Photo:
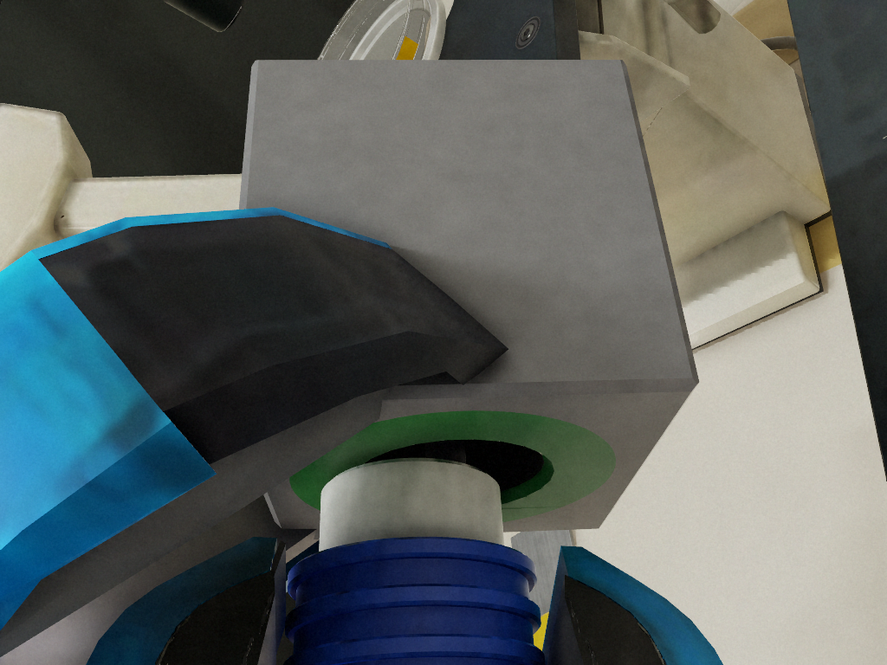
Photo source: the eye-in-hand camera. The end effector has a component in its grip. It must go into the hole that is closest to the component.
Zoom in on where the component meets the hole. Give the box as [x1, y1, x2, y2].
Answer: [130, 185, 610, 665]
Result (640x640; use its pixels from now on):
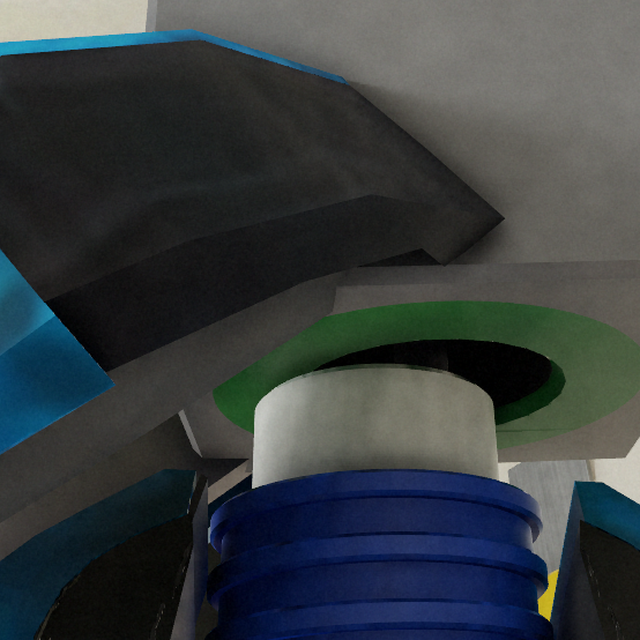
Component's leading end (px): [374, 406]
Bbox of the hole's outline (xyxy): [300, 340, 556, 431]
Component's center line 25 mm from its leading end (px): [378, 599]
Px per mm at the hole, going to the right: 7.4
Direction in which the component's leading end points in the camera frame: [-0.04, -0.86, 0.52]
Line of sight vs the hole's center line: 70 degrees
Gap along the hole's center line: 1 mm
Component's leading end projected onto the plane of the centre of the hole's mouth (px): [374, 397]

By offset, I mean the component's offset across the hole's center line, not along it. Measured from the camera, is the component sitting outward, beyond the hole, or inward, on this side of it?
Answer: Outward

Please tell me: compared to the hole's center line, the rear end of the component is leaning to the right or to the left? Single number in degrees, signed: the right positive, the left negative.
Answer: -1

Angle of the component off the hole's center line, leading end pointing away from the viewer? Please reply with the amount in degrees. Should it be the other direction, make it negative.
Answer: 1

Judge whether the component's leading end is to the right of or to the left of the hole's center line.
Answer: Left

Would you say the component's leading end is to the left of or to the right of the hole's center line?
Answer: Left
